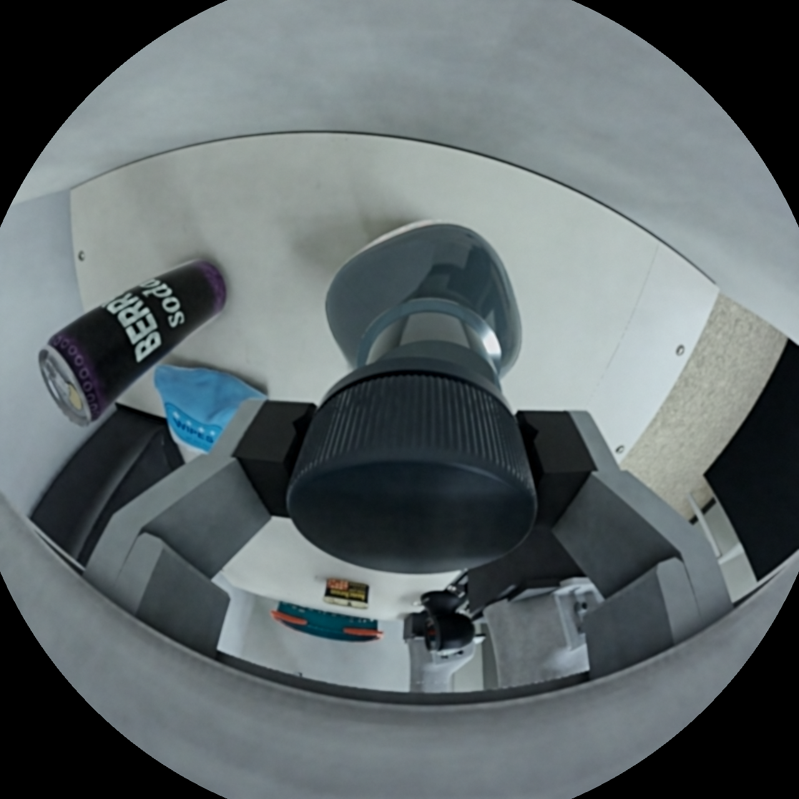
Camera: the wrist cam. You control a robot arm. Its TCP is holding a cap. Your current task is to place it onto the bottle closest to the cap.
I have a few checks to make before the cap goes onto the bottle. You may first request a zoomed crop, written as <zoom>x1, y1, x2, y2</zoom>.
<zoom>220, 270, 550, 600</zoom>
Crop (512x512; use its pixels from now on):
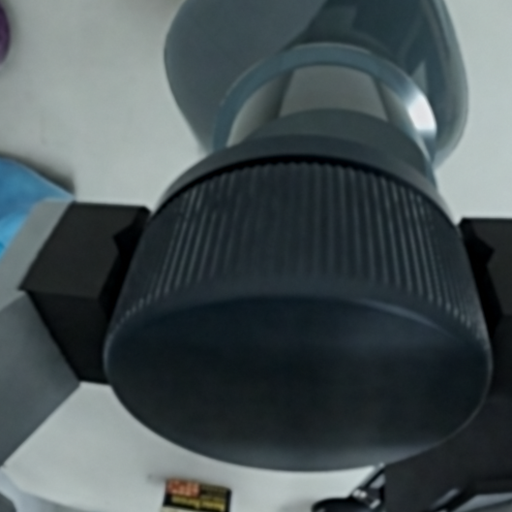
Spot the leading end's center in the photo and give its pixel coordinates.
(301, 274)
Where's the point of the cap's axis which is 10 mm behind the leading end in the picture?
(298, 342)
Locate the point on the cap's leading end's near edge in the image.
(297, 134)
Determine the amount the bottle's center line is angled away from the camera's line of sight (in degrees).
37
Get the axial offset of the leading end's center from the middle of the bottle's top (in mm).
12.4
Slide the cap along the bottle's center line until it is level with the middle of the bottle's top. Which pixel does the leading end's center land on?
(303, 212)
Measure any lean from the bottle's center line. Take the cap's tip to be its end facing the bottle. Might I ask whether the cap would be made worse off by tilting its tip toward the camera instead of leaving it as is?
Yes
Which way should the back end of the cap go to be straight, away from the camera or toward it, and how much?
Toward the camera, 2 degrees.
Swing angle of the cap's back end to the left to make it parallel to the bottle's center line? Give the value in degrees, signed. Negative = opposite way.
0
